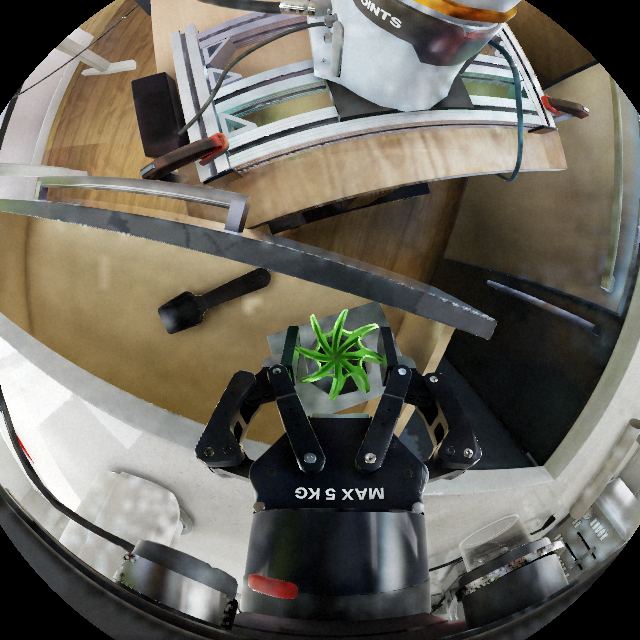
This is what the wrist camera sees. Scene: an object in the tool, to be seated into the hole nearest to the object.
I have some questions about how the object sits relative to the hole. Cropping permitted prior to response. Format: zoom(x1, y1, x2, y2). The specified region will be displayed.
zoom(260, 300, 410, 450)
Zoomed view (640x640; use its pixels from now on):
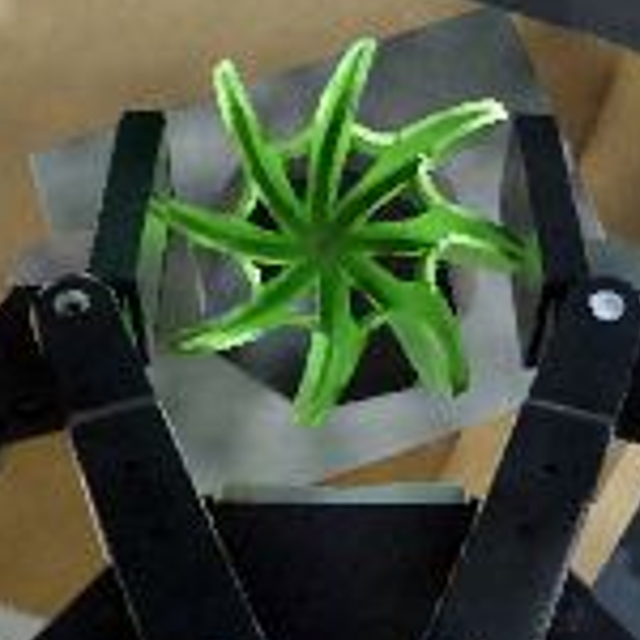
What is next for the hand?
Tilt the object's tail end 9° toward the top of the picture, pivoting on its leading end. Shift the object 2.6 mm to the right and 0.7 mm toward the bottom of the picture. Then push it straight in.
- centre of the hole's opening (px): (334, 265)
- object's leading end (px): (324, 247)
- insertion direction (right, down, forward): [0.02, 0.35, 0.94]
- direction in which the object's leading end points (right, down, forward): [0.01, 0.20, 0.98]
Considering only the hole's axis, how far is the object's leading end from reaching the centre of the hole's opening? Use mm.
Unclear from nearly end-on: roughly 0 to 21 mm. A side view would help.
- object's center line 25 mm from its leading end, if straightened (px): (329, 216)
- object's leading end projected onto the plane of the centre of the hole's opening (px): (321, 262)
